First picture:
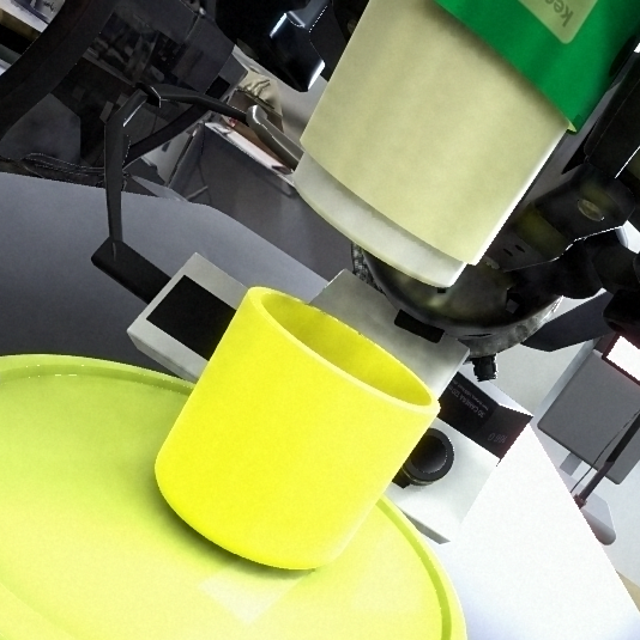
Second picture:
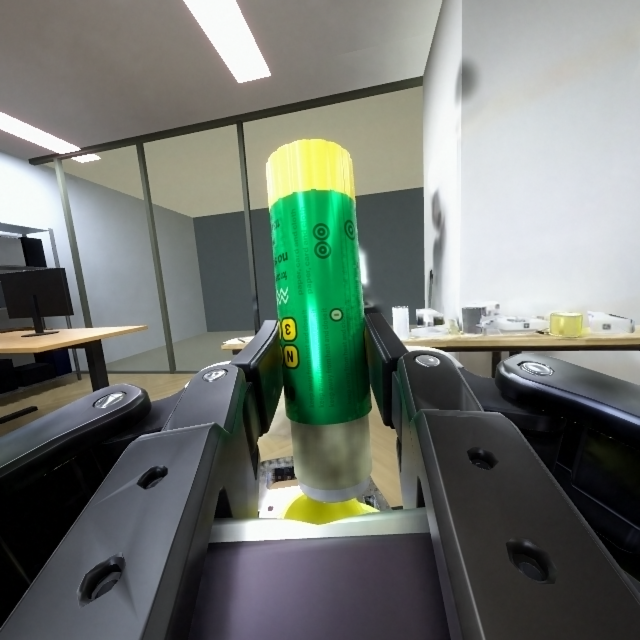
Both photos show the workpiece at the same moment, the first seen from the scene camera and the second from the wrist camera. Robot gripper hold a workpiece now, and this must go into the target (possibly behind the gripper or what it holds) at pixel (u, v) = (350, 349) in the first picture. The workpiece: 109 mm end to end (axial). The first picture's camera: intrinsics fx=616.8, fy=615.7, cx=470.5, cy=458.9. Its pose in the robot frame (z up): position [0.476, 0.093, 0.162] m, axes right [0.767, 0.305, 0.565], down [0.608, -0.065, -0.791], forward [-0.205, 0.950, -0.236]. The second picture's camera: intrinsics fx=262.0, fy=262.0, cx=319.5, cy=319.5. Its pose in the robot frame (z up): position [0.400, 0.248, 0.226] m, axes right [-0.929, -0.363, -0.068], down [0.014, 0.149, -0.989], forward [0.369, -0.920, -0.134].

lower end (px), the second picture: (334, 479)
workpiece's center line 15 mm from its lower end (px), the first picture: (435, 132)
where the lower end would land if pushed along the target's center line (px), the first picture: (318, 328)
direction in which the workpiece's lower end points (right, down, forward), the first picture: [-0.57, 0.73, 0.37]
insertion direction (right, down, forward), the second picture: [0.07, 0.99, 0.13]
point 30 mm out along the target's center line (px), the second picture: (316, 441)
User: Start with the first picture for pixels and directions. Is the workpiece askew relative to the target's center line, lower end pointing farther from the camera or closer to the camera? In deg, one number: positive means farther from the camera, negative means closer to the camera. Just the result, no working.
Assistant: 9
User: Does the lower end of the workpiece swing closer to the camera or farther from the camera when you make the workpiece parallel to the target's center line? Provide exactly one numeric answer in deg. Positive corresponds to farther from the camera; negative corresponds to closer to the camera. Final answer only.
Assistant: -9
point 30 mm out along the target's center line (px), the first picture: (468, 159)
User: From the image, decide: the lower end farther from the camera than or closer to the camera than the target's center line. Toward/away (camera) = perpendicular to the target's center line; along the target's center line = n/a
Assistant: farther
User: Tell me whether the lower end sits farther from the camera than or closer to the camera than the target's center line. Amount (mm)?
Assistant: 0.7 mm farther
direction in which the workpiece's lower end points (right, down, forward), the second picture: [0.08, 1.00, -0.02]
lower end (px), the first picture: (375, 234)
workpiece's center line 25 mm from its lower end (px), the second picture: (328, 407)
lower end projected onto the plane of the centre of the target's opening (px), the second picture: (336, 518)
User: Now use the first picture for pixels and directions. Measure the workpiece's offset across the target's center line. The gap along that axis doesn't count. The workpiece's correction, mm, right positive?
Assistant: 5.2 mm
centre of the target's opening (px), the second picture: (322, 519)
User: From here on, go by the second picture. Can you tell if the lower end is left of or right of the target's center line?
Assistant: right
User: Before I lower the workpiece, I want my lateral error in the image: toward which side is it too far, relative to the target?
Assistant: The right.
